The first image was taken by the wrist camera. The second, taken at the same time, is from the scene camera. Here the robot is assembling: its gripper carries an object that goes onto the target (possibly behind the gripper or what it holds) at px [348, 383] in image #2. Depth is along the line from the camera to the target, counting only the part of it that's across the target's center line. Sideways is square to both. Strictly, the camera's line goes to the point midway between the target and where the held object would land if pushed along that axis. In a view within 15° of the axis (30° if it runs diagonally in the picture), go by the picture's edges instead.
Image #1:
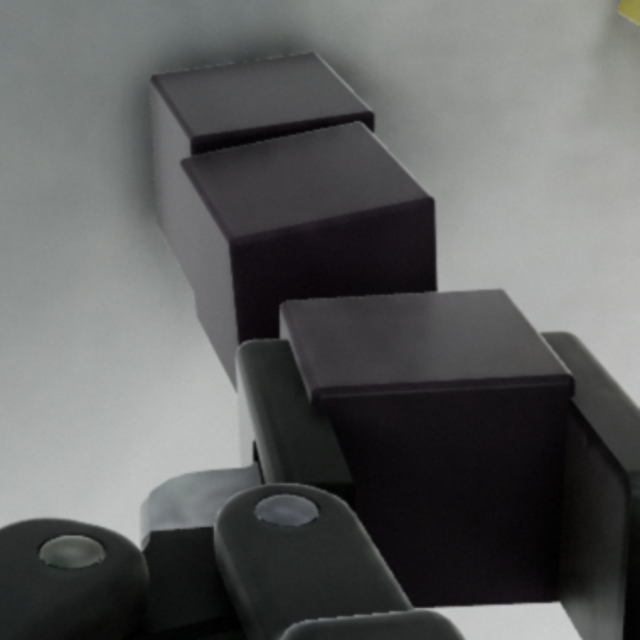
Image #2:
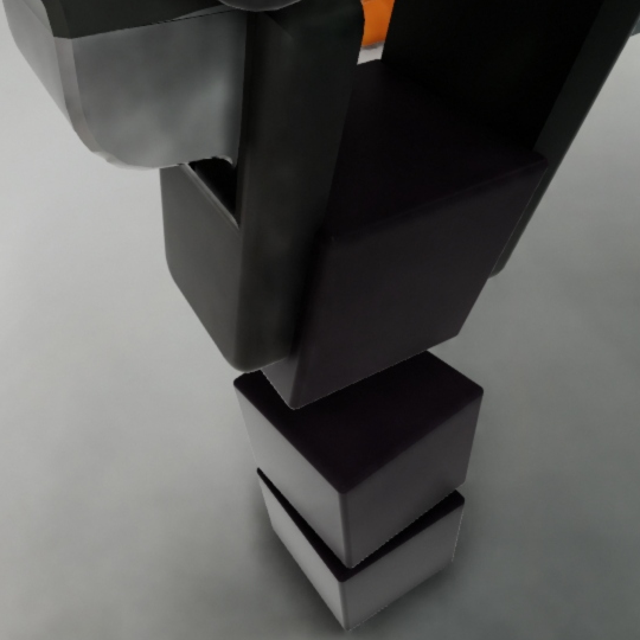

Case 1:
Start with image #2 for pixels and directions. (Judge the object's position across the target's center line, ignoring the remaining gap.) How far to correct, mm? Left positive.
-3.3 mm
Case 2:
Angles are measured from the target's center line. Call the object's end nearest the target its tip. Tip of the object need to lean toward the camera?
Yes
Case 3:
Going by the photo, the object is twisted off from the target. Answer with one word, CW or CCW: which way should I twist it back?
CCW
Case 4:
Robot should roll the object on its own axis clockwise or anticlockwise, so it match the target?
anticlockwise
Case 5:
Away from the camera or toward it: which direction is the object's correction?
Toward the camera.
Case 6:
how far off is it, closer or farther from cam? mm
farther, 2.4 mm
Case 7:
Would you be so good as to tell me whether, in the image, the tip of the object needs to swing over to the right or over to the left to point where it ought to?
It needs to swing 13.2° over to the right.
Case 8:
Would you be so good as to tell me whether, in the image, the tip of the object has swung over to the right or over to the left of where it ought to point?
It has swung 13.2° over to the left.
